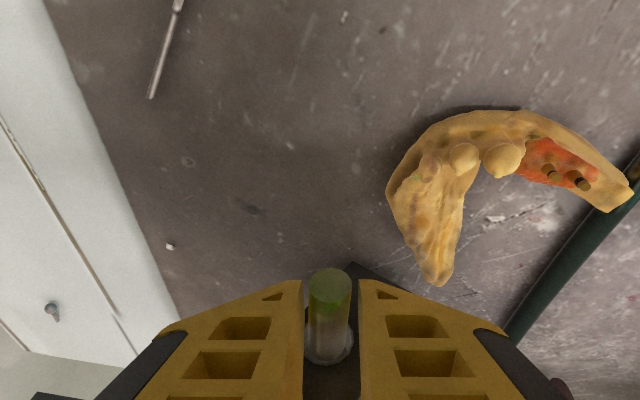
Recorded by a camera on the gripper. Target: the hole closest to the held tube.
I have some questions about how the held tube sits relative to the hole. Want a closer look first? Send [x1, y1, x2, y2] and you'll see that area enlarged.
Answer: [250, 250, 400, 400]
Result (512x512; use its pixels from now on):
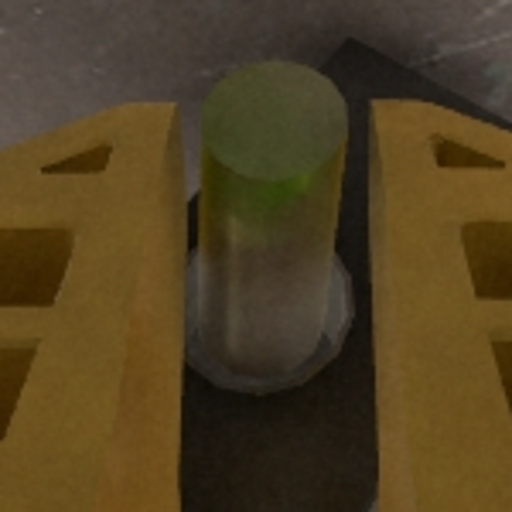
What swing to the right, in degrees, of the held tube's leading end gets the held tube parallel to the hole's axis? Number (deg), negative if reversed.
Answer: +0.5
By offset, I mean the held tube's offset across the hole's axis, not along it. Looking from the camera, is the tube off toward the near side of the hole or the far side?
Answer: Near side
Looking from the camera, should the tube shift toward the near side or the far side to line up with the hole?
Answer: Far side
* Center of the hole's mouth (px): (261, 300)
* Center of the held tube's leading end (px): (261, 316)
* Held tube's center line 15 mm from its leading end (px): (266, 211)
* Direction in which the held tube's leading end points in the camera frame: [-0.02, 0.82, 0.58]
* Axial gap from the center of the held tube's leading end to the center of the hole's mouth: 2.8 mm
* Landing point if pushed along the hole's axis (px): (260, 334)
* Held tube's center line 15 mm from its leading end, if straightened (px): (265, 211)
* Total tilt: 0.5°
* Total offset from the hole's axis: 3.3 mm
